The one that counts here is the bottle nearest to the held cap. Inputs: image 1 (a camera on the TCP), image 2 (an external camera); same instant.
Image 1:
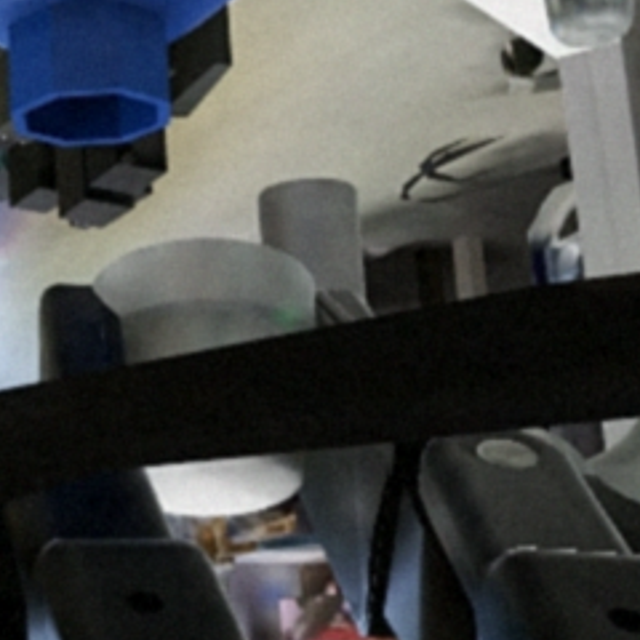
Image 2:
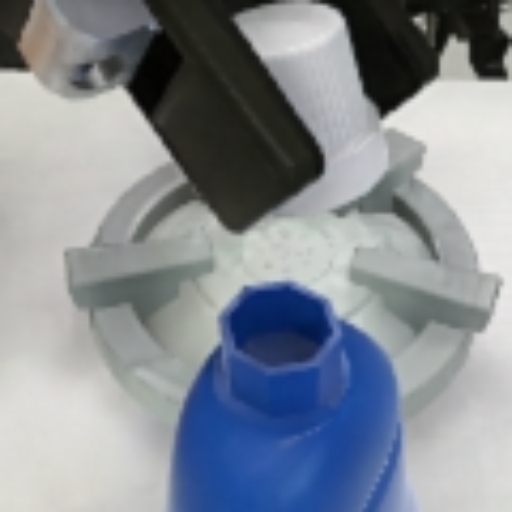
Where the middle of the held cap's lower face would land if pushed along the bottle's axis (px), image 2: x=304, y=274
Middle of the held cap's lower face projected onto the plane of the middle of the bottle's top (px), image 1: x=189, y=105
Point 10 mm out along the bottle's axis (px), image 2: x=279, y=280
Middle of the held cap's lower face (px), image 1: x=200, y=291
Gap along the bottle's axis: 22.4 mm

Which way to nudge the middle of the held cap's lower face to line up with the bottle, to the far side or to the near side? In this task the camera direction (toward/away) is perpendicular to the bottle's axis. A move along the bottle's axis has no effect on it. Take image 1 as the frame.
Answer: Far side

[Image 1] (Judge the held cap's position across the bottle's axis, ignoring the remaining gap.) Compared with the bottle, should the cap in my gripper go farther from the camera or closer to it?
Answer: It should go farther from the camera.
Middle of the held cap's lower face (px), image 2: x=307, y=170
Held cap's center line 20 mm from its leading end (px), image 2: x=282, y=49
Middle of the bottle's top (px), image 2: x=279, y=324

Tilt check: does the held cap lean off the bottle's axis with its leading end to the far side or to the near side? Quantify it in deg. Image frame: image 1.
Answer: Far side, 15 degrees

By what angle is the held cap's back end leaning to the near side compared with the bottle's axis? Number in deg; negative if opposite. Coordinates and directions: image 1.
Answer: +15
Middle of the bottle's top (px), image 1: x=91, y=118
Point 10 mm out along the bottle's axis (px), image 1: x=94, y=198
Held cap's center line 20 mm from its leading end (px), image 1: x=211, y=456

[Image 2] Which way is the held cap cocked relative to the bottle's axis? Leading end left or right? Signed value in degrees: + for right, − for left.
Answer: +13

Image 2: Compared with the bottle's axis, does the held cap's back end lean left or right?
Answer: Left

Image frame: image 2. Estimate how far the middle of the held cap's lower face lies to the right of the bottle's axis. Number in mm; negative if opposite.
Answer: +4.0

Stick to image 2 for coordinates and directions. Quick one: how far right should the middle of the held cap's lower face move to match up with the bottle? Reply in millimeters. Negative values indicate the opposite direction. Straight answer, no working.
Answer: -4.0
